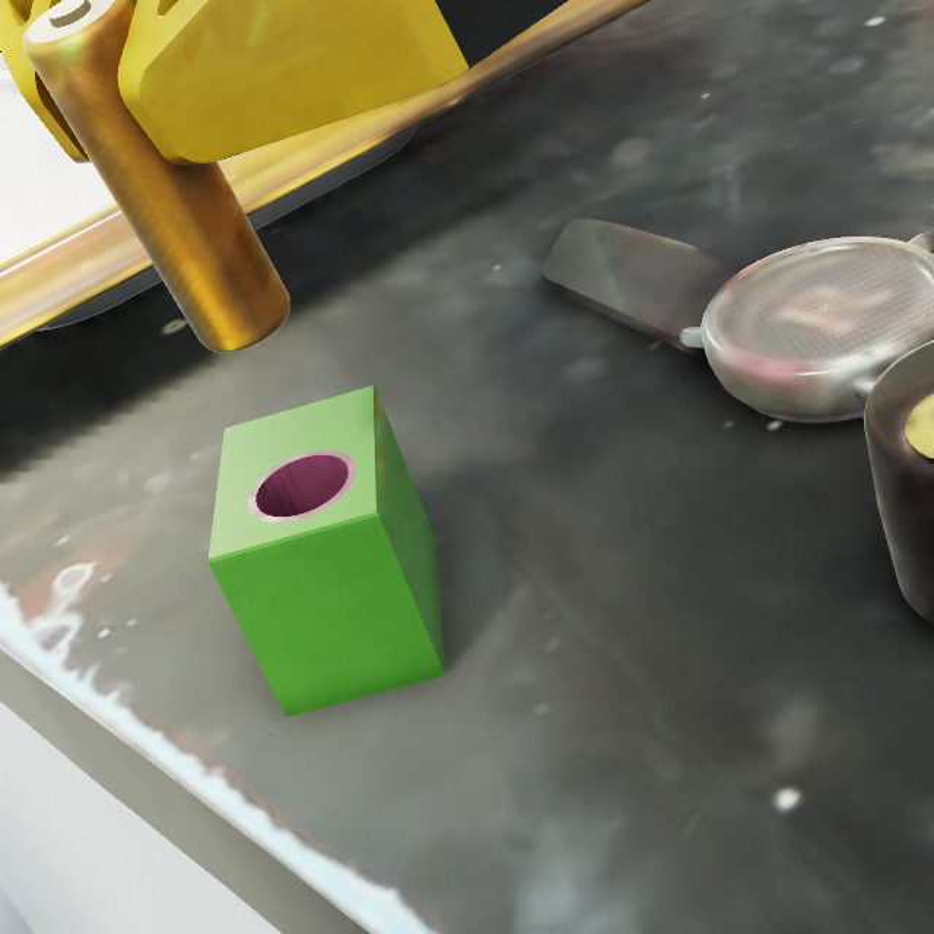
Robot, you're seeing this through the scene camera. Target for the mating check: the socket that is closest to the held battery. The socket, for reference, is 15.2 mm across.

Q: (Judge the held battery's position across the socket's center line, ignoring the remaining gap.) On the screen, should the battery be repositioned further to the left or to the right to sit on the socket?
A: It should be repositioned further to the left.

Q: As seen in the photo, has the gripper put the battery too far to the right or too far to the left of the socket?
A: It has put it too far to the right.

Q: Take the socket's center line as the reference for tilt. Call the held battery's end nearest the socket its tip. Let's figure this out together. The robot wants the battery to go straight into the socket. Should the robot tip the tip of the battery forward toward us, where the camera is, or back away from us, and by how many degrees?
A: Forward toward us, 5 degrees.

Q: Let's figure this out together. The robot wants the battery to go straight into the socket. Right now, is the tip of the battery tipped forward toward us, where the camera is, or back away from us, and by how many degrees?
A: Back away from us, 5 degrees.

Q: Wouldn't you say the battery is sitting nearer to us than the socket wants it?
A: Yes

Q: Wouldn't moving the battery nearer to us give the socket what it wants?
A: No

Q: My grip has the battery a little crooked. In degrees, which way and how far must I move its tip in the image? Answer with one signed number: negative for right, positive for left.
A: 5°

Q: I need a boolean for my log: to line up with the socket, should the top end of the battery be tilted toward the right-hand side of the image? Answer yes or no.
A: yes

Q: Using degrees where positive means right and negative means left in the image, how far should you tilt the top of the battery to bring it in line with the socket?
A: 5°
